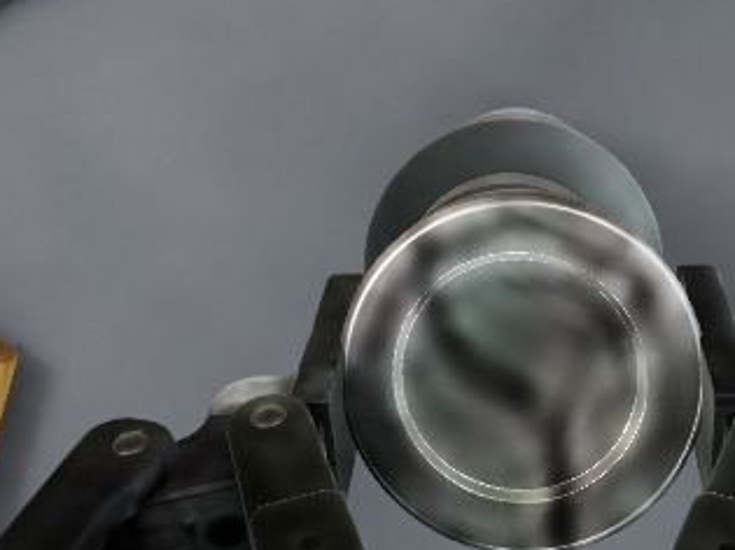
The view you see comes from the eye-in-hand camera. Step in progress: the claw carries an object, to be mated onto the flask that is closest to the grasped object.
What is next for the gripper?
Swing the object's tail end 3° toward the bottom of the picture, pivoting on its leading end. Shift the object 0.22 cm to the left and 0.25 cm toward the top of the picture. Then slide it straight on.
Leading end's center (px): [518, 349]
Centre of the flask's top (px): [508, 304]
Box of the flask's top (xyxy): [387, 183, 632, 422]
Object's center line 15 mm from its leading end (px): [518, 367]
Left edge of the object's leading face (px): [359, 343]
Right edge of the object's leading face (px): [686, 355]
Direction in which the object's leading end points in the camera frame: [0.15, -0.04, 0.99]
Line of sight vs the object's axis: 11°
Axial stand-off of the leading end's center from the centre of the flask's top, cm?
Hard to tell when looking along the axis: about 2.40 to 4.70 cm. A side view would settle it.
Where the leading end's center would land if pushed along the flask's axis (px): [519, 316]
